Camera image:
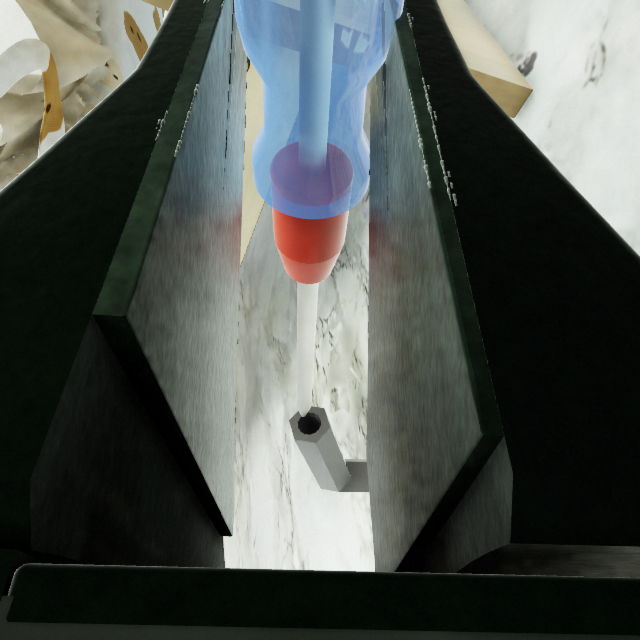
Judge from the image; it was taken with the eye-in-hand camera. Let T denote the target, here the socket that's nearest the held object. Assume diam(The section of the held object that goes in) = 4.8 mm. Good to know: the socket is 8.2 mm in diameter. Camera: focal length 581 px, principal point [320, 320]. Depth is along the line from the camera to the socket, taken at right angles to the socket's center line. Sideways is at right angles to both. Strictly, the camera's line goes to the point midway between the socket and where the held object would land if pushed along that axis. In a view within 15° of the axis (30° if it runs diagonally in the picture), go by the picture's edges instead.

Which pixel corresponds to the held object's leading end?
[303, 415]

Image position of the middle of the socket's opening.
[309, 423]

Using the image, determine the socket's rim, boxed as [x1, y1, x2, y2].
[297, 412, 320, 434]

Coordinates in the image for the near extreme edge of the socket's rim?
[314, 433]

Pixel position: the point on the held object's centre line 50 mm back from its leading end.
[305, 340]

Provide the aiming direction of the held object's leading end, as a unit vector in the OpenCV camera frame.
[-0.04, 0.52, 0.85]

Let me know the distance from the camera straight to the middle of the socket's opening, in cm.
20.2 cm

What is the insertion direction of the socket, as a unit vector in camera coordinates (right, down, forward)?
[0.18, 0.56, 0.81]

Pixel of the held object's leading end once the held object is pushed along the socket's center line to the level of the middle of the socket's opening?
[307, 424]

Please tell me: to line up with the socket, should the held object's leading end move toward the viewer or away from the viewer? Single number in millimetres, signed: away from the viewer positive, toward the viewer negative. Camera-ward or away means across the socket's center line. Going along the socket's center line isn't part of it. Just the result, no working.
0

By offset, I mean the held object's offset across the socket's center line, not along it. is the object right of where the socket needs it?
no

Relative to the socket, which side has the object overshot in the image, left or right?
Left

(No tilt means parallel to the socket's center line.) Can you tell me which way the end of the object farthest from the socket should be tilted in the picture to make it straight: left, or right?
Left

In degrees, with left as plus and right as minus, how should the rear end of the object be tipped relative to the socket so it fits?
+10°

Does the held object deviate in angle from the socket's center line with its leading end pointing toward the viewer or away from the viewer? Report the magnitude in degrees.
away, 8 degrees

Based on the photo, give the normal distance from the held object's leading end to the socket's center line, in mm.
1 mm
